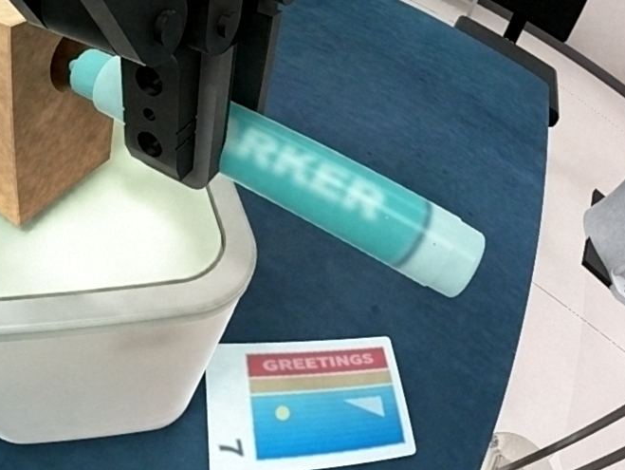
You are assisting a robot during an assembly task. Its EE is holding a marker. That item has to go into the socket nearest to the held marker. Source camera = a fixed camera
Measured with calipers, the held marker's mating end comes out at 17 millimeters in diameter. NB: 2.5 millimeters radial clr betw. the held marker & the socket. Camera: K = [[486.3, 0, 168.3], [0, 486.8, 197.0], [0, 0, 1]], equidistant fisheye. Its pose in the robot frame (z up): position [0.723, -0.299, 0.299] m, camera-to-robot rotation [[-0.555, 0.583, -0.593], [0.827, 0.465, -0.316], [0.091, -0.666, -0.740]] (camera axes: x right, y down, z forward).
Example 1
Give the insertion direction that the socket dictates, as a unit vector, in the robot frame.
[0.00, -1.00, 0.00]

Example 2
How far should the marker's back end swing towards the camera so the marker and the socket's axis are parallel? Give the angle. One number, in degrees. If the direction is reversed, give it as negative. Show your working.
Leading end at (71, 64)
50 mm back along its center line: (218, 133)
If it were straight, that would be at (221, 135)
The difference has a component of 2.9 px nearer to the camera
At about 1.16 px/mm, that's 2.9 / 1.16 = 2.5 mm
Its back end leans asin(2.5 / 50) = 3° that way, so its leading end points further from the camera
Final answer: -3

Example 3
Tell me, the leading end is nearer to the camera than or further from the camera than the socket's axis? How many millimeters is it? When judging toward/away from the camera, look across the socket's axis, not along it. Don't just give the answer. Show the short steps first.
Leading end at (71, 64), socket at (76, 58)
Gap along the axis ≈ 1.3 mm
Pushed straight in, it lands at (67, 62)
Its miss has a component of 5.6 px nearer to the camera
Scale that way ≈ 1.97 px/mm
Offset = 5.6 / 1.97 = 2.8 mm
Final answer: Nearer, 2.8 mm
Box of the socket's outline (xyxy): [49, 23, 99, 92]
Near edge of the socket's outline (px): (55, 48)
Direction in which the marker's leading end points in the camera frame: [-0.81, -0.46, 0.36]
